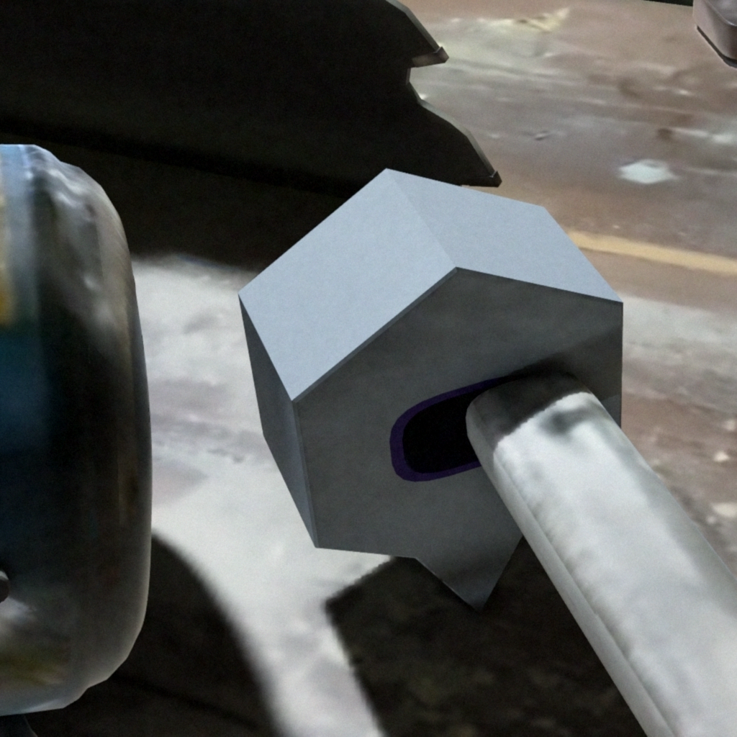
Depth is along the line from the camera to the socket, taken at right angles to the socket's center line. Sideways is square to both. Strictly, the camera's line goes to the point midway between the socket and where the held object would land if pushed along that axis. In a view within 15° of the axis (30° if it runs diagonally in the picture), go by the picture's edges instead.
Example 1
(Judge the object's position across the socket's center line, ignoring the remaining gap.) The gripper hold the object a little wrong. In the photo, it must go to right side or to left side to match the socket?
Left side

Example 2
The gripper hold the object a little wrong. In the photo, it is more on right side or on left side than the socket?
Right side

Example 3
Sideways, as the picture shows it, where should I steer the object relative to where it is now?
Further left

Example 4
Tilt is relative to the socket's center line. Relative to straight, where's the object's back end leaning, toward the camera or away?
It's leaning toward the camera.
